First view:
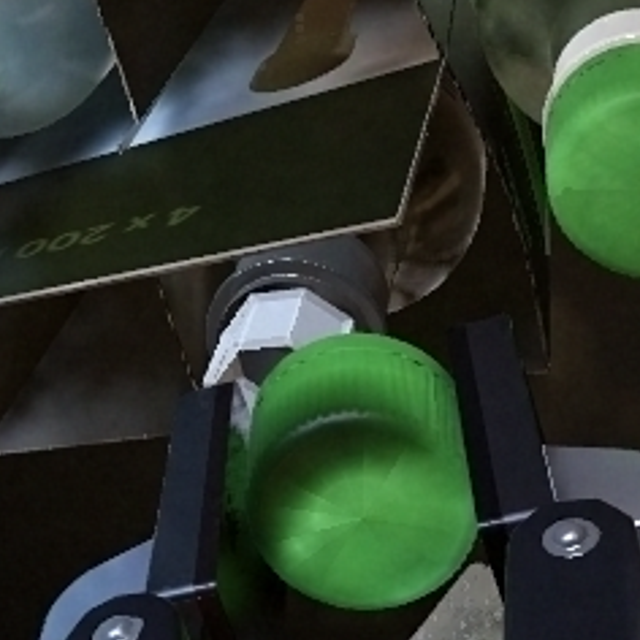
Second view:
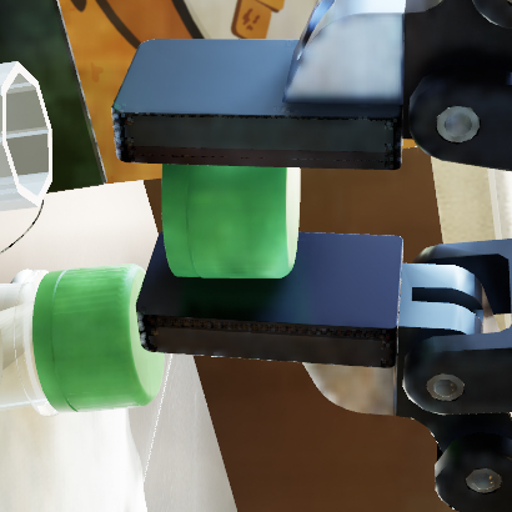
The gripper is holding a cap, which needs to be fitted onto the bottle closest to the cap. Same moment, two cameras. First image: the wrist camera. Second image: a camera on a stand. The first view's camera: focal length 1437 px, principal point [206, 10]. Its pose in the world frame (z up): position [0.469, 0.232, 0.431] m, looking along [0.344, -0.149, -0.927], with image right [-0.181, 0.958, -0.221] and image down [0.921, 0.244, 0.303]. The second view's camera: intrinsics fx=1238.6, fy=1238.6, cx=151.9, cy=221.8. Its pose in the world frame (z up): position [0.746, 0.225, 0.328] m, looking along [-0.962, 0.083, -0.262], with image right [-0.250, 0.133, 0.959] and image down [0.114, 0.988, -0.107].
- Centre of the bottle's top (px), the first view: [277, 402]
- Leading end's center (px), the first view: [359, 428]
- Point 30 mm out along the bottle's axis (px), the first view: [231, 548]
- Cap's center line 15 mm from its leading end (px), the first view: [362, 506]
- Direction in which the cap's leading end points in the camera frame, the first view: [0.08, -0.29, 0.95]
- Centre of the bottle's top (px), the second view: [28, 134]
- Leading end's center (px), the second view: [177, 189]
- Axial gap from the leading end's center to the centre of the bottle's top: 17.5 mm
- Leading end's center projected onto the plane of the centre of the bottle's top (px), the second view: [65, 202]
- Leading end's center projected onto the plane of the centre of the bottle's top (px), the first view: [376, 351]

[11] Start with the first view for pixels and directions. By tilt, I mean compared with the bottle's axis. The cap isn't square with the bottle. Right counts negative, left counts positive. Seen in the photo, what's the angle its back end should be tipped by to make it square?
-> 7.5°

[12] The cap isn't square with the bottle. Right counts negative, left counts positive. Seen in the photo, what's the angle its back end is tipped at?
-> -7.5°

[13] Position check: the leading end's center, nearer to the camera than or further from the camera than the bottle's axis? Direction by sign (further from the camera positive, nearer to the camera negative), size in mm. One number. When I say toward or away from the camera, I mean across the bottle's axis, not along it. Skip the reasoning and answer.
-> -11.8

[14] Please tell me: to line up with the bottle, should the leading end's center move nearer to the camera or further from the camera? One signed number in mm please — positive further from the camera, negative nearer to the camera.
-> +11.8

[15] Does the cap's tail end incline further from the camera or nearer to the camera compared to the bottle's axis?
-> Nearer

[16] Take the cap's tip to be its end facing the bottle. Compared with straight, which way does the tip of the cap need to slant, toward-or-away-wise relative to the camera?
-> Toward the camera

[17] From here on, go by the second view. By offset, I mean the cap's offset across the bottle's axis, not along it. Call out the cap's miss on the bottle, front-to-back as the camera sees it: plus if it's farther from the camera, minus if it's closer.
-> +12.0 mm

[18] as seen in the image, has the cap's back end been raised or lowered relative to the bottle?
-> it's been lowered.

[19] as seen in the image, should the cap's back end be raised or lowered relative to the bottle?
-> it should be raised.
